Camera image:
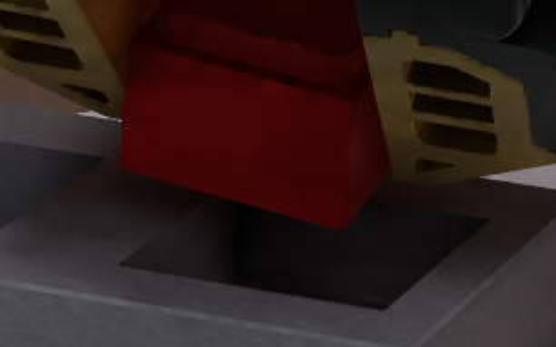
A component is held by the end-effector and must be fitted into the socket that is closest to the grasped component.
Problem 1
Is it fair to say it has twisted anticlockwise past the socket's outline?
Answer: Yes

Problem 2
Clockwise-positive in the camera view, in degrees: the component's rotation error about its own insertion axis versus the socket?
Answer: -2°

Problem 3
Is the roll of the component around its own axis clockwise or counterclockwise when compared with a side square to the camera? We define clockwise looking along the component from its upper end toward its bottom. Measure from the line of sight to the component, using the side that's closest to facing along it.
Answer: Clockwise

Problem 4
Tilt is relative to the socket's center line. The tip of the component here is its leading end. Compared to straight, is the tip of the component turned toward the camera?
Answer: No

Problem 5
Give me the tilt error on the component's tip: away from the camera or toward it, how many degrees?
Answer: Away from the camera, 13°

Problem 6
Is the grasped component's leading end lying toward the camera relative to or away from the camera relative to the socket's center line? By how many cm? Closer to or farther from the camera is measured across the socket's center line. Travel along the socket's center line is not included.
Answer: Away, 1.8 cm

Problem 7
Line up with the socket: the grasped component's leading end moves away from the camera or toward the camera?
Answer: Toward

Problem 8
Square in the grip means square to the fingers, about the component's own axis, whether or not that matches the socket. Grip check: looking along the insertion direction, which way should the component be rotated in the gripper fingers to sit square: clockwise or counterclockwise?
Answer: Counterclockwise

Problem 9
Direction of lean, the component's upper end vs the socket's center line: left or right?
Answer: Right

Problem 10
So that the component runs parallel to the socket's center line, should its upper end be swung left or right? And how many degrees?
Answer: Left, 3 degrees
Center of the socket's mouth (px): [306, 242]
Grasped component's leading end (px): [276, 144]
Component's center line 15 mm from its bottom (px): [284, 46]
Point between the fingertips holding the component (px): [281, 121]
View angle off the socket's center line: 70 degrees
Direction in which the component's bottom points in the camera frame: [-0.10, 0.82, 0.56]
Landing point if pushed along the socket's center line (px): [275, 194]
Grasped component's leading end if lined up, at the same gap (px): [307, 190]
